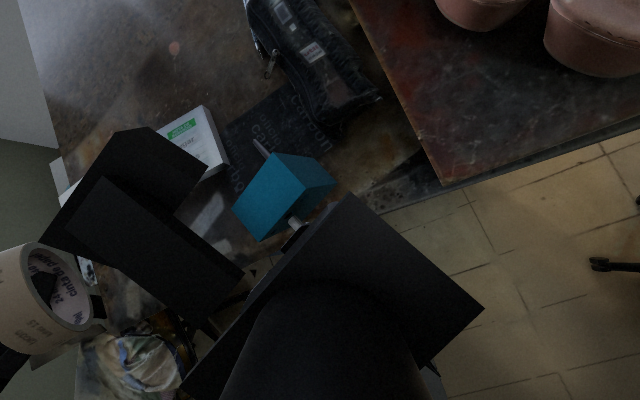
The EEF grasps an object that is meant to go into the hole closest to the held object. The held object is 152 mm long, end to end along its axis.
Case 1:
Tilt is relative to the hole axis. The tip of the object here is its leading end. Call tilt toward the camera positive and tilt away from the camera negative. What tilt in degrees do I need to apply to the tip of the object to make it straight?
+12°
